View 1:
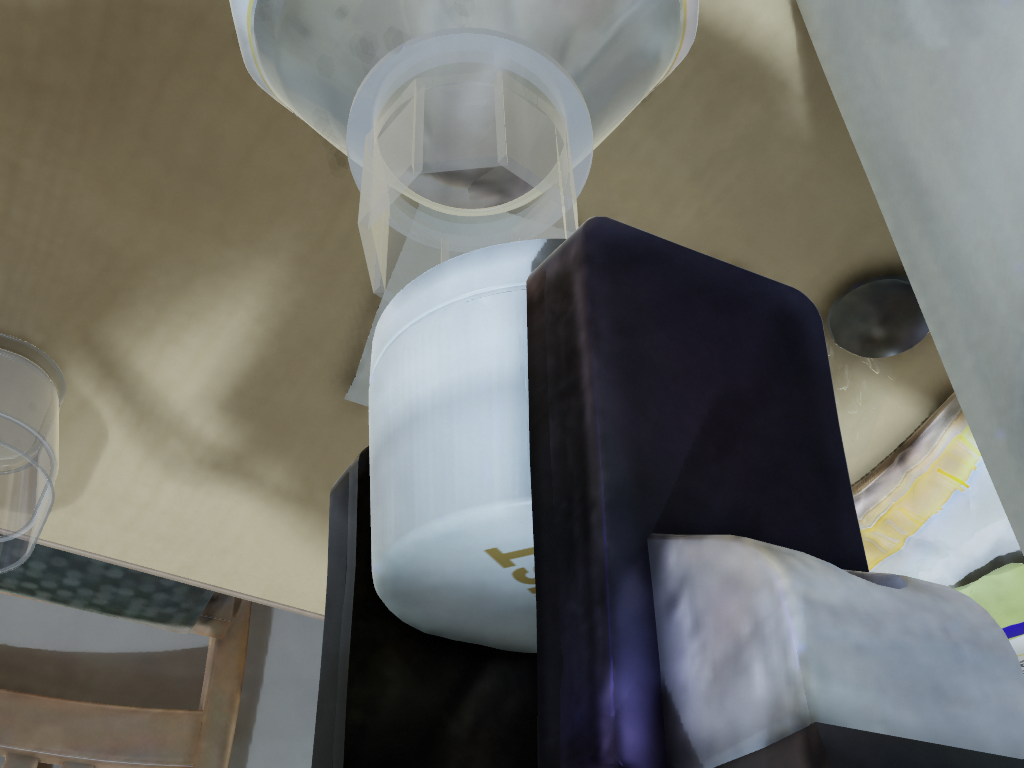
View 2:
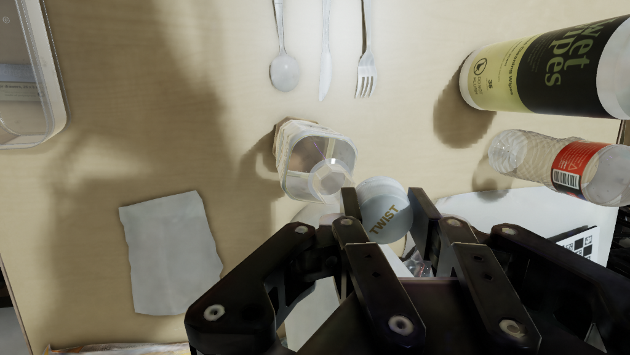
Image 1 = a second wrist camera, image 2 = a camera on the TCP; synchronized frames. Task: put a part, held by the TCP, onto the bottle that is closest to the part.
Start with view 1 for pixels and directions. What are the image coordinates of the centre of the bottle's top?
[473, 249]
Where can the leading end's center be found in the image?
[548, 357]
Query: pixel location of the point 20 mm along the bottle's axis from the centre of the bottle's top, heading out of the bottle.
[475, 369]
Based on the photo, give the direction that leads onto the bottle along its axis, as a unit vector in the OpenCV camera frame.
[-0.04, -0.70, 0.71]
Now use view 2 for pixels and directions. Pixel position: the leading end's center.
[377, 201]
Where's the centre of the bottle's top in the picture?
[336, 188]
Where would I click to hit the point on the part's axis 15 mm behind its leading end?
[382, 214]
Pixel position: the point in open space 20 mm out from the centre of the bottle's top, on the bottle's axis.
[344, 198]
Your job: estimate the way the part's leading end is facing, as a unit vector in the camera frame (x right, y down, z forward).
[0.02, -0.36, 0.93]
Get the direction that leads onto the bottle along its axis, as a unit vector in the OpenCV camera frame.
[-0.17, -0.26, 0.95]
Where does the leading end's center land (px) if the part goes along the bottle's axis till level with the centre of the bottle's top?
[359, 184]
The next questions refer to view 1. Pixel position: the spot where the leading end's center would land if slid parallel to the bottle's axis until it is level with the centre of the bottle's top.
[529, 142]
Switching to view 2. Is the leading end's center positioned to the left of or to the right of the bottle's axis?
Right
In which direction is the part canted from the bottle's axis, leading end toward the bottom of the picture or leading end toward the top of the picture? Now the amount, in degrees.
6 degrees up
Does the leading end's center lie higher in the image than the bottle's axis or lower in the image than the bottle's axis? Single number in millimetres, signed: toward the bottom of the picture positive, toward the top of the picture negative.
-1.8
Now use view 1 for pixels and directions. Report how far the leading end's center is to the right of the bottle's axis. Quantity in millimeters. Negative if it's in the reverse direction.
6.9
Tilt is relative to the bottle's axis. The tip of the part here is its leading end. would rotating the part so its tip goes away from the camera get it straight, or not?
yes
